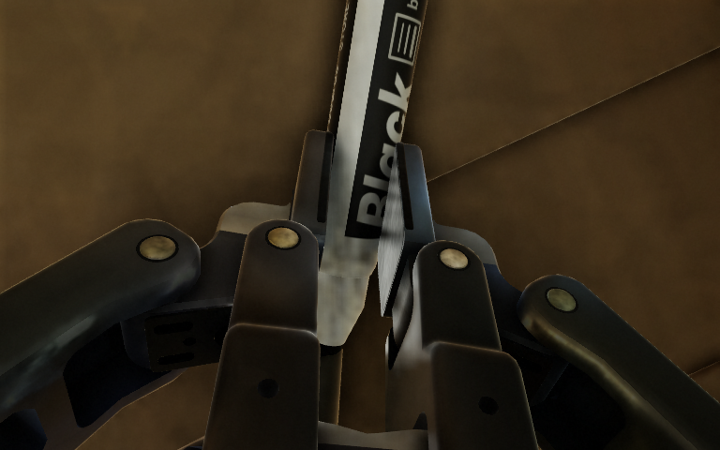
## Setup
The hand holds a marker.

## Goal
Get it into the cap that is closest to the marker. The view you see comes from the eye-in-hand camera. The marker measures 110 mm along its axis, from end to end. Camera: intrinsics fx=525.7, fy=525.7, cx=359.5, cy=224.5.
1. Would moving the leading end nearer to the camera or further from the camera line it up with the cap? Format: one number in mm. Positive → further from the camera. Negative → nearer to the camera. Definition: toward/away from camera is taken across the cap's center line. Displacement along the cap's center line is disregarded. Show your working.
Leading end at (329, 339), cap at (313, 344)
Gap along the axis ≈ 3.2 mm
Pushed straight in, it lands at (327, 351)
Its miss has a component of 4.3 px nearer to the camera
Scale that way ≈ 1.54 px/mm
Offset = 4.3 / 1.54 = 2.8 mm
Final answer: 2.8
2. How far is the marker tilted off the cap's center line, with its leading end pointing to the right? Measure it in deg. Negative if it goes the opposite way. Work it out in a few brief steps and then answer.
Leading end at (329, 339)
50 mm back along its center line: (362, 142)
If it were straight, that would be at (359, 141)
The difference has a component of 3.3 px to the right
At about 4.21 px/mm, that's 3.3 / 4.21 = 0.8 mm
Its rear end leans asin(0.8 / 50) = 1° that way, so its leading end points to the left
Final answer: -1
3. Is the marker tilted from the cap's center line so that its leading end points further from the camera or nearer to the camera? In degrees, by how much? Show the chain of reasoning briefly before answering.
If it were straight, the marker would be seen about 68° from end-on
It's seen about 68° from end-on
Its rear end leans 68 - 68 = 0°
Final answer: 0°
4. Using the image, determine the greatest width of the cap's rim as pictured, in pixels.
57 px
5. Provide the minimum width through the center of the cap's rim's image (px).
22 px
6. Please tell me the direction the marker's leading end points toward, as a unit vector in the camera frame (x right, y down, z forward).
[-0.17, 0.97, 0.17]
